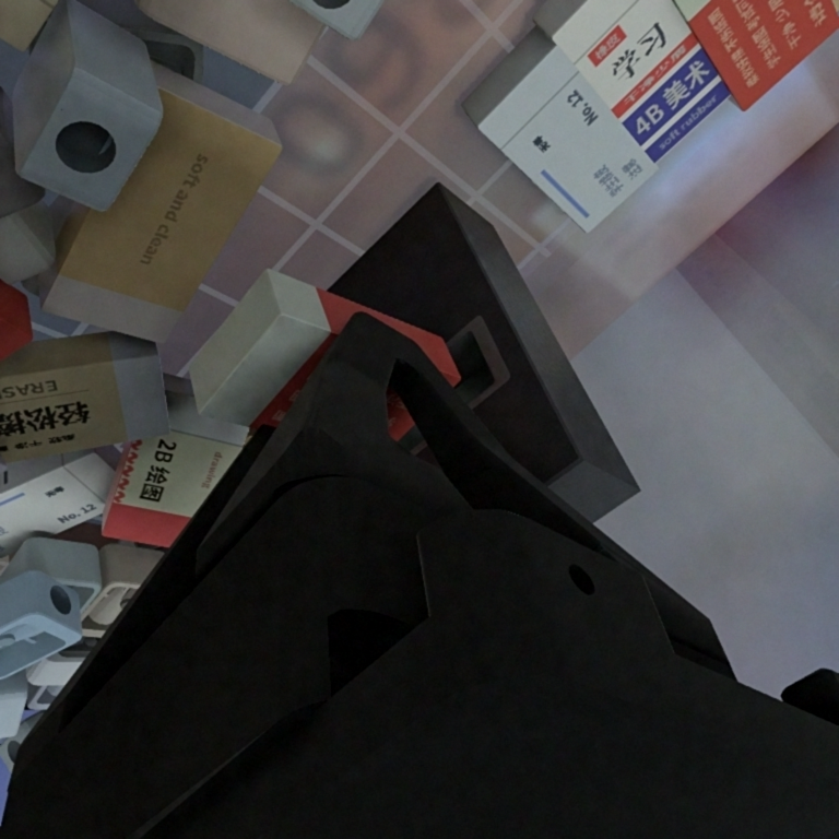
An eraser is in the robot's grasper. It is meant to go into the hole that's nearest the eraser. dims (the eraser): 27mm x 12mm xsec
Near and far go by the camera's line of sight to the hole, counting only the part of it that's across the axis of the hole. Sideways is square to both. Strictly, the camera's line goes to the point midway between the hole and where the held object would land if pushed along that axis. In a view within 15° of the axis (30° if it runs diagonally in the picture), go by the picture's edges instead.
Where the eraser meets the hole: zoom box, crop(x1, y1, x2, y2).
crop(150, 170, 580, 600)
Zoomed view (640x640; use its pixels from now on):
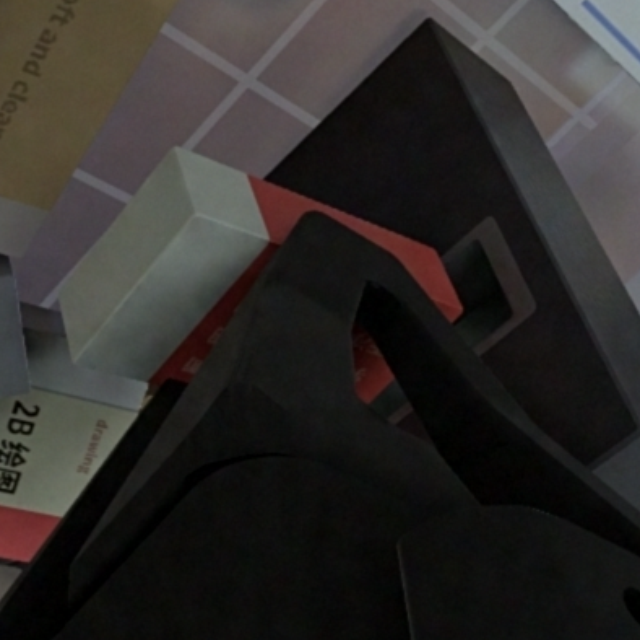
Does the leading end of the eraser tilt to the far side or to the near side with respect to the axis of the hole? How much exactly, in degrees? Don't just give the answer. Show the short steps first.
If it were straight, the eraser would be seen about 47° from end-on
It's seen about 48° from end-on
Its back end leans 48 - 47 = 1° to the far side, so its leading end points to the near side
Answer: 1° to the near side
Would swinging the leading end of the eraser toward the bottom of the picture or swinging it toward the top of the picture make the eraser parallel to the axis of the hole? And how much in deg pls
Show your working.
Leading end at [389, 340]
30 mm back along its center line: [217, 287]
If it were straight, that would be at [230, 262]
The difference has a component of 27.7 px toward the bottom of the picture
At about 8.07 px/mm, that's 27.7 / 8.07 = 3.4 mm
Its back end leans asin(3.4 / 30) = 7° that way, so its leading end points toward the top of the picture
Answer: 7° down
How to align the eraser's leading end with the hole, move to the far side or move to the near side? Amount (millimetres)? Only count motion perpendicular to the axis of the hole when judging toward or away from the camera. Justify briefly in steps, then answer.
Leading end at [389, 340], hole at [417, 340]
Gap along the axis ≈ 3.6 mm
Pushed straight in, it lands at [405, 349]
Its miss has a component of 7.0 px to the far side
Scale that way ≈ 4.89 px/mm
Offset = 7.0 / 4.89 = 1.4 mm
Answer: 1.4 mm to the near side
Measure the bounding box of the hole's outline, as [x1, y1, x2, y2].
[331, 236, 514, 441]
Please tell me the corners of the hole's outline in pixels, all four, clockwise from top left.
[331, 362], [477, 236], [514, 314], [358, 441]
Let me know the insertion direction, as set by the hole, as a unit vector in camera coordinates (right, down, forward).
[0.65, 0.30, 0.70]
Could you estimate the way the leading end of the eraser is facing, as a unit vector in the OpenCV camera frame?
[0.71, 0.21, 0.68]
